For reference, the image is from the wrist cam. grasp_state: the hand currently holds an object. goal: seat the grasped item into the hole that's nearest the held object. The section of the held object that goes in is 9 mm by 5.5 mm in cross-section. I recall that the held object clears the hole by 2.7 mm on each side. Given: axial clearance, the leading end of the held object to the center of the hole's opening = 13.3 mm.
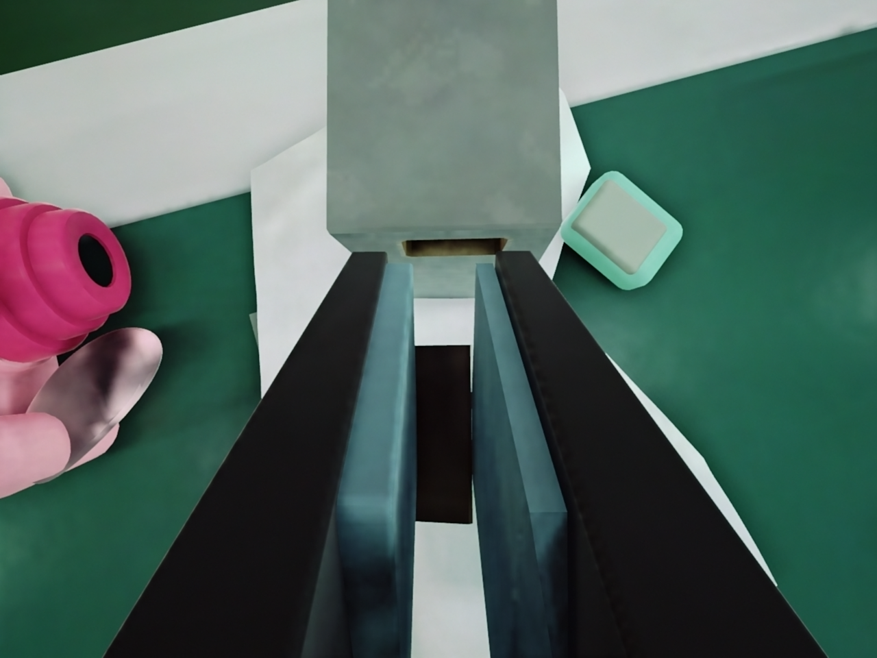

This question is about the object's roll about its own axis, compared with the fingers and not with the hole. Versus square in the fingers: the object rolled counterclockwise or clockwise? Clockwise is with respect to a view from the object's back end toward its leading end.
counterclockwise

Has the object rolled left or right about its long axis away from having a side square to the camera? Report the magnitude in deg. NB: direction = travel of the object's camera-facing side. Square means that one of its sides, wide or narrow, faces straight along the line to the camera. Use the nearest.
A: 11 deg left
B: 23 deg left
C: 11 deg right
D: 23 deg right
A

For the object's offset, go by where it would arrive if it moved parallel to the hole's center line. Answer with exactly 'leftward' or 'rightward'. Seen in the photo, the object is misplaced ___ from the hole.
leftward

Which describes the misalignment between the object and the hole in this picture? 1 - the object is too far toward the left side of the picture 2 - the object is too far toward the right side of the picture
1

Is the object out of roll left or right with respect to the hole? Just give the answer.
left

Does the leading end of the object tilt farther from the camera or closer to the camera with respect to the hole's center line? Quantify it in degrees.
closer, 1 deg

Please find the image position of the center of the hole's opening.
(453, 248)

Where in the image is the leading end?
(439, 345)

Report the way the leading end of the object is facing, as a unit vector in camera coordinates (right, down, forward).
[-0.01, -1.00, 0.04]

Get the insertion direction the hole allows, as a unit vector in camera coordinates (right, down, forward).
[-0.01, -1.00, 0.06]

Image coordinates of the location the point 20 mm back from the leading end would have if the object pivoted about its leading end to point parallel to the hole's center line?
(441, 495)

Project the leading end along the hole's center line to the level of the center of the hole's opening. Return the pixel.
(438, 247)

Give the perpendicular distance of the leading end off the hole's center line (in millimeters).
2.1 mm
